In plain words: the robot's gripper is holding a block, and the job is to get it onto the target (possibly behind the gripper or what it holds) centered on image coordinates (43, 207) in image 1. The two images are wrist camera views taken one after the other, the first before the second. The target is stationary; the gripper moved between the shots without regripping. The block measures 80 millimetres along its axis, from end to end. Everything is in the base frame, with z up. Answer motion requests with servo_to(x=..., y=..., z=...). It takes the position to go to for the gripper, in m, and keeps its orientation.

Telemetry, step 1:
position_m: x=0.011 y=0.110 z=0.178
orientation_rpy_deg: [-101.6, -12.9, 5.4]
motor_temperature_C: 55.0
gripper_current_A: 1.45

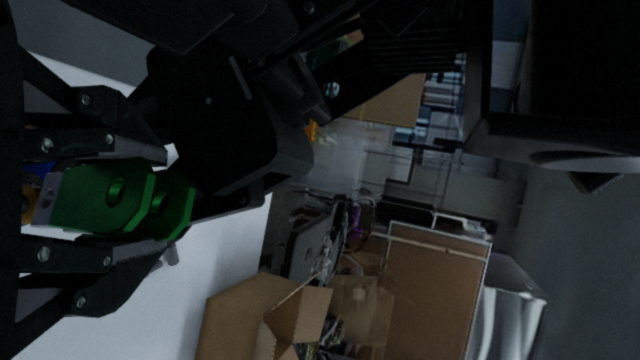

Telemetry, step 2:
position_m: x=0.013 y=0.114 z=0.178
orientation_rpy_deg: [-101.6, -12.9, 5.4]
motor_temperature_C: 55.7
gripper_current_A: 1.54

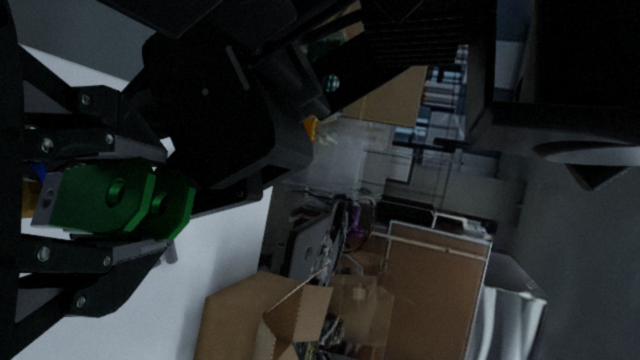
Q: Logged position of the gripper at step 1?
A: x=0.011 y=0.110 z=0.178
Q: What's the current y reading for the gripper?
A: 0.114 m
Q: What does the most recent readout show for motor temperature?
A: 55.7 C
